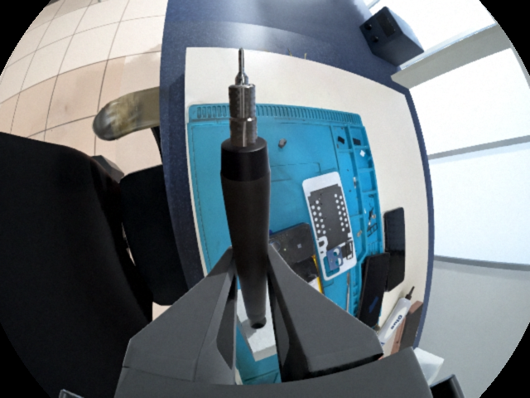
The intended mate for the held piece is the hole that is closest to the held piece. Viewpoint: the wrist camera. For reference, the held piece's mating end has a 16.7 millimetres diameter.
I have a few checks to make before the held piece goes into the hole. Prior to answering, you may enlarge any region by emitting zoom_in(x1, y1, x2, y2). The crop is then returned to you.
zoom_in(200, 260, 300, 360)
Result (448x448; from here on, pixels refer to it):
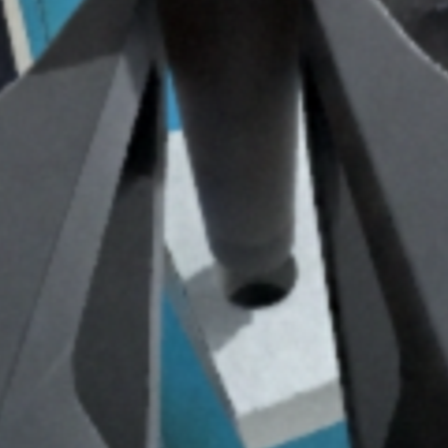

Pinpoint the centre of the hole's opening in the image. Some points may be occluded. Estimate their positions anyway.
[255, 271]

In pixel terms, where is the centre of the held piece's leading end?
[251, 238]

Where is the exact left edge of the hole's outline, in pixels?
[212, 275]

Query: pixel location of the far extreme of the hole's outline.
[250, 235]

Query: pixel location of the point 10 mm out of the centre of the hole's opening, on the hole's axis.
[253, 253]

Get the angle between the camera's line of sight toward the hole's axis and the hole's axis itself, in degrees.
22 degrees

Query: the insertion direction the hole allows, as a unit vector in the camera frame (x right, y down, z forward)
[0.01, 0.83, 0.55]

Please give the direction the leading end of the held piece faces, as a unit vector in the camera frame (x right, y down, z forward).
[-0.01, 0.79, 0.61]

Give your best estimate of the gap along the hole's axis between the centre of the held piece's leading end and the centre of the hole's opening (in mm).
19 mm

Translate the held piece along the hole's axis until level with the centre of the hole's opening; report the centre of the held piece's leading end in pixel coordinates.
[255, 273]

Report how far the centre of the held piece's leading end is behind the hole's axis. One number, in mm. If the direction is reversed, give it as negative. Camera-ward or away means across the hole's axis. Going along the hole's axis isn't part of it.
0

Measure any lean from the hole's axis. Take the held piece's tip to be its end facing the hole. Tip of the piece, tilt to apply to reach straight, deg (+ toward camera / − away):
4°

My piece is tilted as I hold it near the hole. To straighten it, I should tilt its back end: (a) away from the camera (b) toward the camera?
a

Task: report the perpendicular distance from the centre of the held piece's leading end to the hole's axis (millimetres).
0 mm
